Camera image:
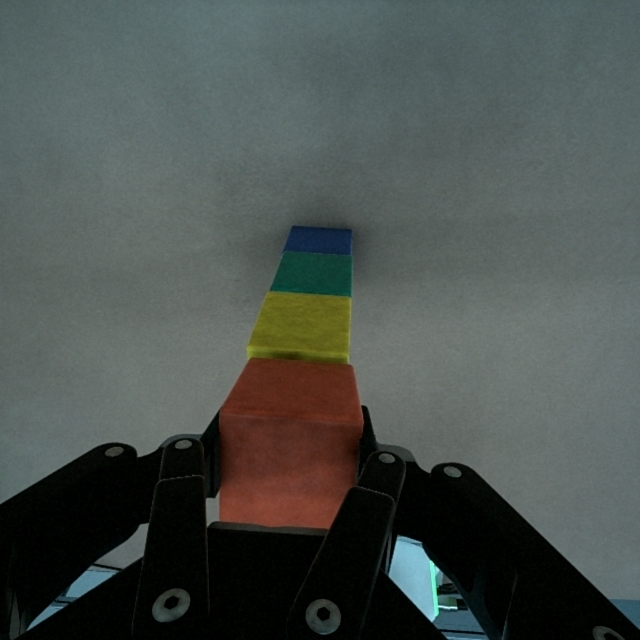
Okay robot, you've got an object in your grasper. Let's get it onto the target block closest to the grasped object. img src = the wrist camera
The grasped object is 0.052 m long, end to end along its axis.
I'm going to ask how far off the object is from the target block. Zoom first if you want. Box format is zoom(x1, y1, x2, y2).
zoom(150, 240, 470, 560)
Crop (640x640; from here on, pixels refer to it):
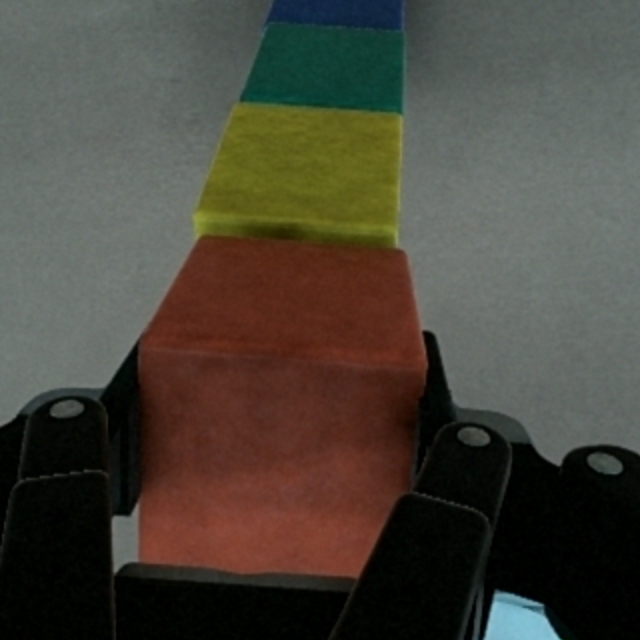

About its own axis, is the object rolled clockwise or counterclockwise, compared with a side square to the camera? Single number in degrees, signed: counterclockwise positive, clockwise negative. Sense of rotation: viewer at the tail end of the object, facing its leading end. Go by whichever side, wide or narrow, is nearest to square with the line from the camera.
+5

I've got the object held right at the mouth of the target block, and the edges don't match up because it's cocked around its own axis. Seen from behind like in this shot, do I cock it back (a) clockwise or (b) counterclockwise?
b

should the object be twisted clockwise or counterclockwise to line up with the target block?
counterclockwise

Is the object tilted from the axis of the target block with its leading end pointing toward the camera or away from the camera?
away

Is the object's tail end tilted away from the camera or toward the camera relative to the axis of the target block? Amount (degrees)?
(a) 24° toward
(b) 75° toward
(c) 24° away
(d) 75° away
a
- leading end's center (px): (297, 335)
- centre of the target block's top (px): (294, 292)
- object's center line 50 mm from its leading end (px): (276, 469)
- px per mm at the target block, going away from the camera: 2.6
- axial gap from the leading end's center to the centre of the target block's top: 13.3 mm
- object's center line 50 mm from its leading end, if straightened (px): (261, 542)
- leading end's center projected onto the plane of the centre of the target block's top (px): (304, 294)
